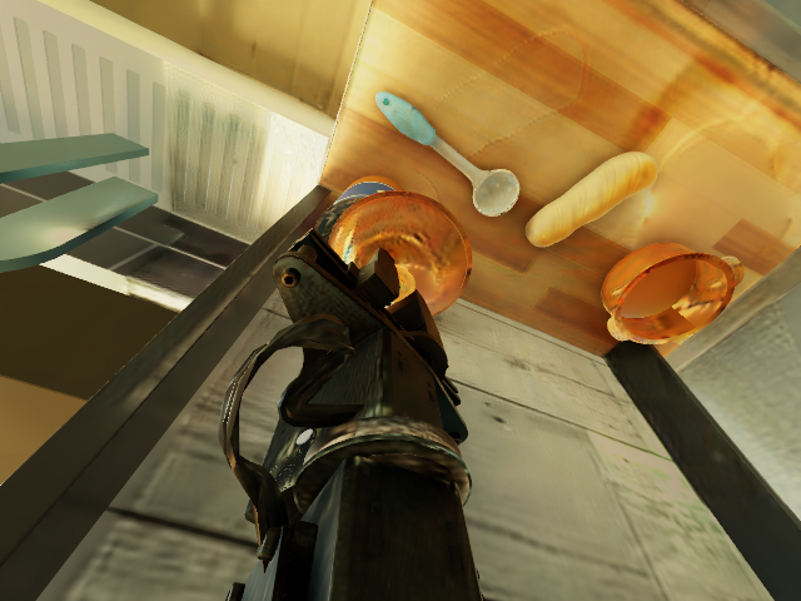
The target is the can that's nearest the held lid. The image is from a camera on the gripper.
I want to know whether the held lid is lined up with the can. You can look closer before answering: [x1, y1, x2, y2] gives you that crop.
[320, 60, 620, 360]
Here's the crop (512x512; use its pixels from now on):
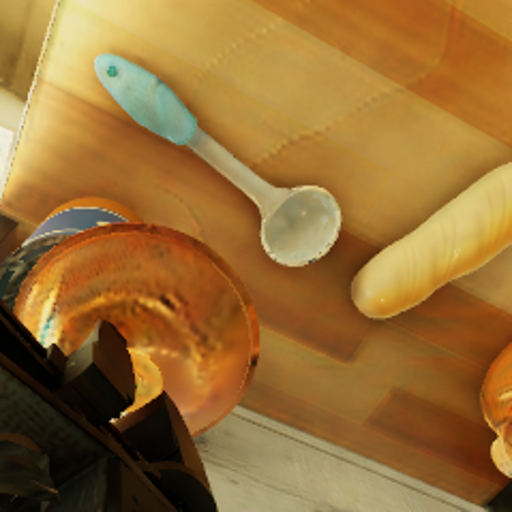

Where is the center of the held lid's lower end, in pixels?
x=133, y=348

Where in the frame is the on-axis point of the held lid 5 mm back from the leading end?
x=132, y=355

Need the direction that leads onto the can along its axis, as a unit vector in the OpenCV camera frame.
[0.05, -0.52, 0.85]

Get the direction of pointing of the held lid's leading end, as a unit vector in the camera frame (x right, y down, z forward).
[0.08, -0.54, 0.84]

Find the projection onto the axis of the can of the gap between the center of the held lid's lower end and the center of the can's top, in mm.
26 mm

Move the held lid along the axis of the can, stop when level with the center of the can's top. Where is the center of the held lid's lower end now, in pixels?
x=137, y=319

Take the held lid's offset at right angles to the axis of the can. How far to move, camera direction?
9 mm away from the camera.

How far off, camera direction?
9 mm too close to the camera.

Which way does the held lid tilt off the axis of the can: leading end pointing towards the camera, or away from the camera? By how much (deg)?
Towards, 1°

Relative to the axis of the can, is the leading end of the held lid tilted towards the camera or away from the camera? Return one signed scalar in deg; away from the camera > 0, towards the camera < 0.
-1

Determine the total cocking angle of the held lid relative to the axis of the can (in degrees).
2°
